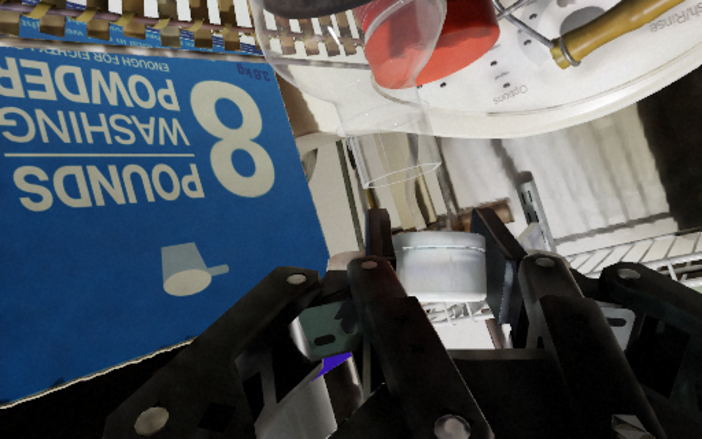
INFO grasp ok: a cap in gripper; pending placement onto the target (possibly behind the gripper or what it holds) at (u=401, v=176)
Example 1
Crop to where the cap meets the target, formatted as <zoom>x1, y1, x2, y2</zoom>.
<zoom>270, 120, 510, 360</zoom>
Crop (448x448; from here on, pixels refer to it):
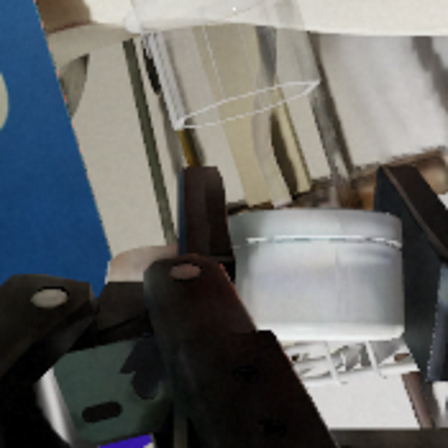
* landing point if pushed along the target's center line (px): x=270, y=100

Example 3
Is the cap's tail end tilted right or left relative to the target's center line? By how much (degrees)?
14° left

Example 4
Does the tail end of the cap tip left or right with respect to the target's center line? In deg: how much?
14° left

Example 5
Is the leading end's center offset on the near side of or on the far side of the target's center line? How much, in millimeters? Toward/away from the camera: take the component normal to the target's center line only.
Unclear from this view: probably between 0 mm and 14 mm to the far side. I'd look again from closer, or from another side.
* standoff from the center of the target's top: 22 mm
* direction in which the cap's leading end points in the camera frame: [0.00, -0.98, 0.20]
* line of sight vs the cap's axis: 81°

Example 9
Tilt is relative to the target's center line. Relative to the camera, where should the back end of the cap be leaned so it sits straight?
Away from the camera
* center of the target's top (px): x=244, y=106
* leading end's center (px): x=307, y=223
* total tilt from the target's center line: 17°
